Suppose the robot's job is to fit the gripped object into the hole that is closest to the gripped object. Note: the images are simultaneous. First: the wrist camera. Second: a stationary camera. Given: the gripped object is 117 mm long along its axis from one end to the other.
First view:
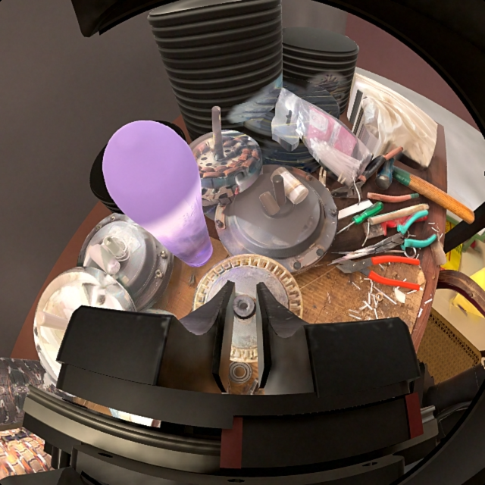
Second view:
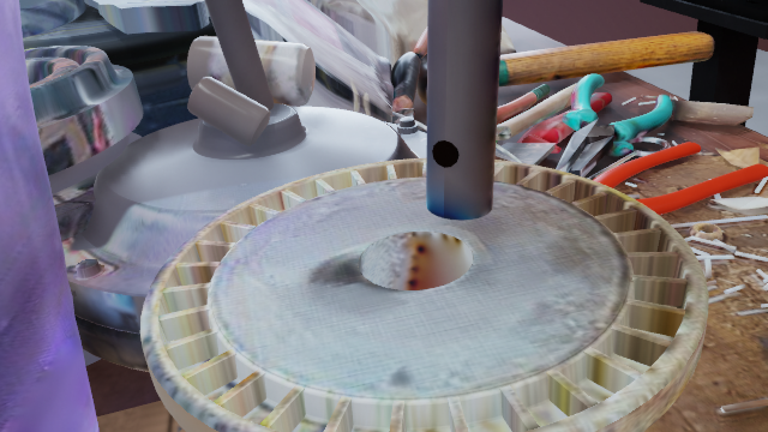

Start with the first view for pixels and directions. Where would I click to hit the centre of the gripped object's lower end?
(245, 318)

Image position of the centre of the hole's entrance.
(246, 306)

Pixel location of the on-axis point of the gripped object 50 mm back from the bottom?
(244, 314)

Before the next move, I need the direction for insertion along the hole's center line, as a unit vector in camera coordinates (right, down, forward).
[0.10, 0.39, 0.92]

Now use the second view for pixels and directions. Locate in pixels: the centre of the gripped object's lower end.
(459, 207)

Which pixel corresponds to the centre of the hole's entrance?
(415, 258)

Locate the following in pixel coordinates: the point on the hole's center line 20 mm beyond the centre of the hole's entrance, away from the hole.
(409, 182)

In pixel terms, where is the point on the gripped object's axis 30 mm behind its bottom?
(463, 65)

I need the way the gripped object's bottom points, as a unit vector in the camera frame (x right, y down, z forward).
[0.02, 0.91, 0.41]

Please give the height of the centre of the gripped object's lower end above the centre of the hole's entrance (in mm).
18.0 mm

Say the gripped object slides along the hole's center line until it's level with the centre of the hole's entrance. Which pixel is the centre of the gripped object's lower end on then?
(462, 279)

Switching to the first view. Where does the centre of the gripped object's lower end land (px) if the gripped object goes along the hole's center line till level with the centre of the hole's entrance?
(246, 319)

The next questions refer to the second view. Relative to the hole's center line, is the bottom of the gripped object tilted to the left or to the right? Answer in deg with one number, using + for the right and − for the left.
-4

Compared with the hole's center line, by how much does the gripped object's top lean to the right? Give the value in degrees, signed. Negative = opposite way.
4

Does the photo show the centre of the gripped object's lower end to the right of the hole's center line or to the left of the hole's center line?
Right

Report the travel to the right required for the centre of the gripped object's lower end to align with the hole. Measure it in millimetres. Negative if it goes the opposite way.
-10.4

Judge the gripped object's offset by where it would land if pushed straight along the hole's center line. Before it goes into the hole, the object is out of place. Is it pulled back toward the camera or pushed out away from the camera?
Pulled back

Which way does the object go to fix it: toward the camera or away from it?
Away from the camera, 10.2 mm.

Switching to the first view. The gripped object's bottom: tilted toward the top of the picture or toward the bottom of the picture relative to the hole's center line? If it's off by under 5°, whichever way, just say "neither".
neither

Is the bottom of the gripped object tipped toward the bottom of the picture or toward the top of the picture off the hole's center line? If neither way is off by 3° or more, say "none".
none
